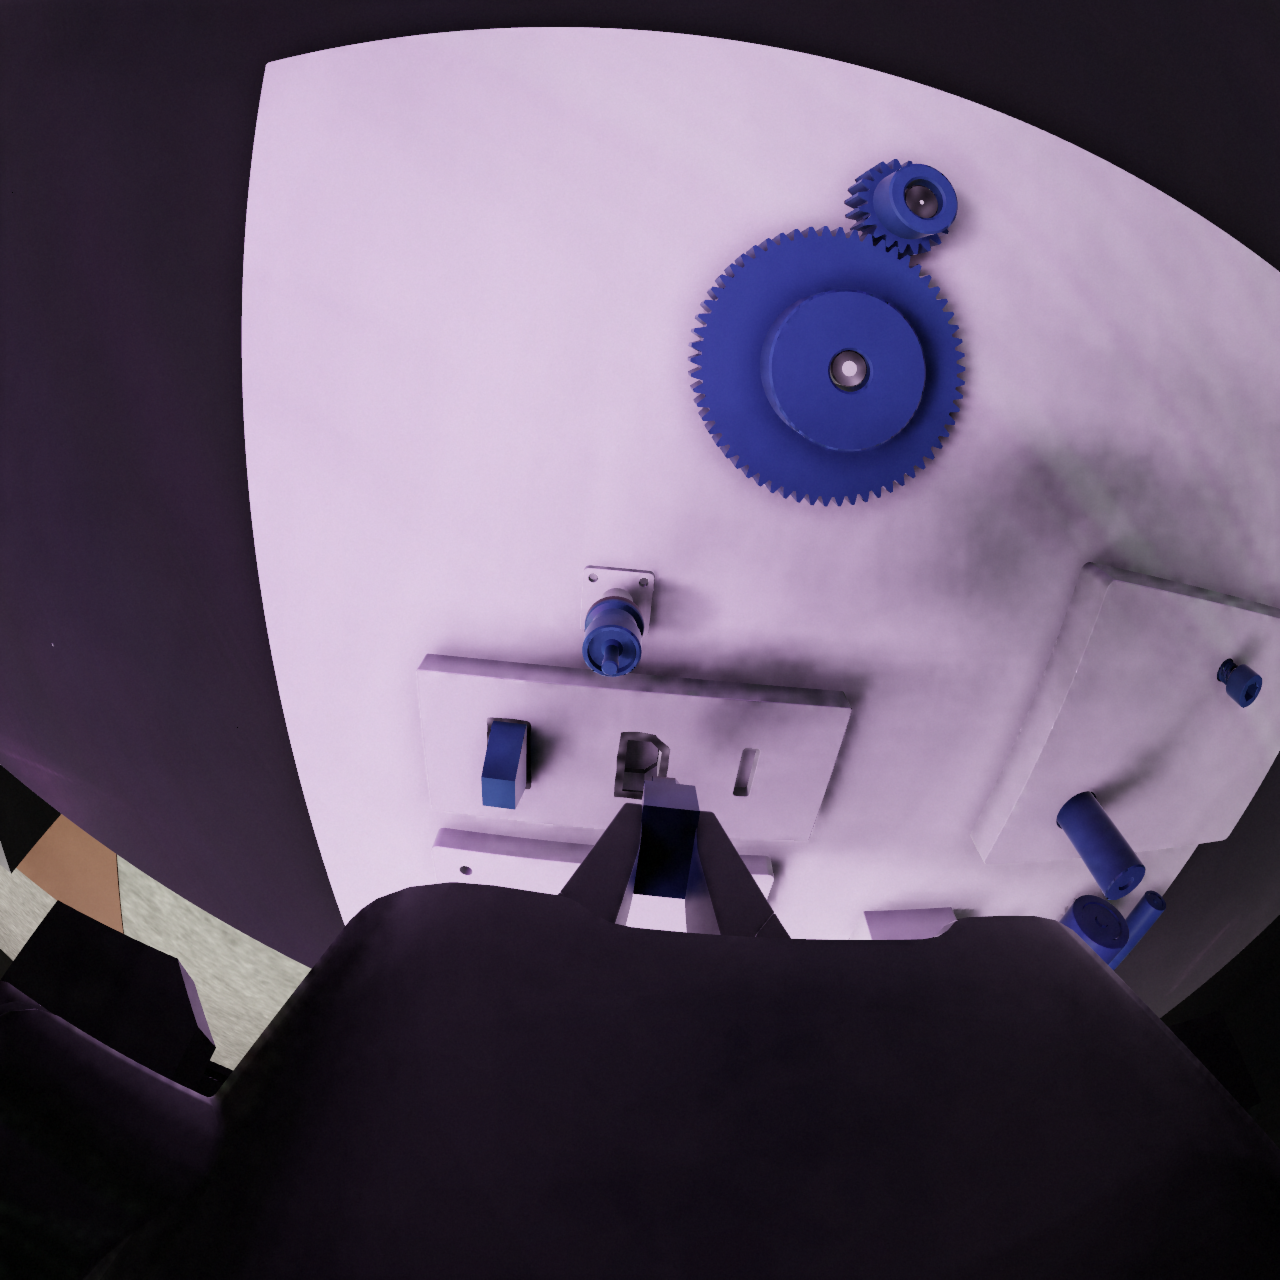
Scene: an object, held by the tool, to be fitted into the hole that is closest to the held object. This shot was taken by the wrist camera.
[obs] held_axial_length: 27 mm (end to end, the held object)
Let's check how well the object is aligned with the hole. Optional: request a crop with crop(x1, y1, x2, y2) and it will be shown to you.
crop(520, 690, 790, 960)
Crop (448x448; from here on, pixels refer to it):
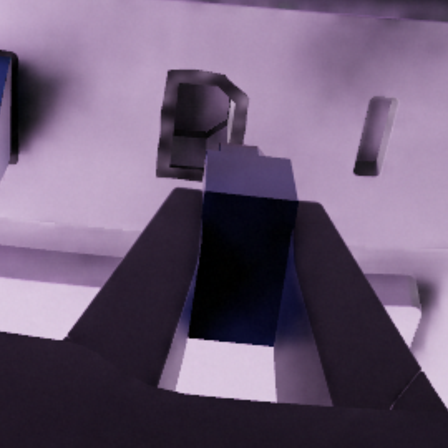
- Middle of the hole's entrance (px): (202, 128)
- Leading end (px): (238, 196)
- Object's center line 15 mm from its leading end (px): (239, 235)
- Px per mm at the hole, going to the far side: 4.7
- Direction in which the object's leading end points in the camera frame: [0.02, -0.11, 0.99]
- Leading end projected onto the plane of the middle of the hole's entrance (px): (236, 120)
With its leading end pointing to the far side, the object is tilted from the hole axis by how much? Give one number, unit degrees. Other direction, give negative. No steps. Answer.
21
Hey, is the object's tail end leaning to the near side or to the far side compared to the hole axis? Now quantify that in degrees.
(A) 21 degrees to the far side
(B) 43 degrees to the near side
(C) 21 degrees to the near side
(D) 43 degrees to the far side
C
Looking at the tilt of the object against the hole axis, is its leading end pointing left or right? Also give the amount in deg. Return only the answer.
0 degrees
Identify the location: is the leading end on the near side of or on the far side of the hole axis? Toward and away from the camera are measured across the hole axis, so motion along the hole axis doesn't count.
Near side
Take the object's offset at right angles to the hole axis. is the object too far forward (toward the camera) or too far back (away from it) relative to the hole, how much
too far forward, 1.7 mm
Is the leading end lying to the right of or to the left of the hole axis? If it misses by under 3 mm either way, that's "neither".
Right
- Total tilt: 21 degrees
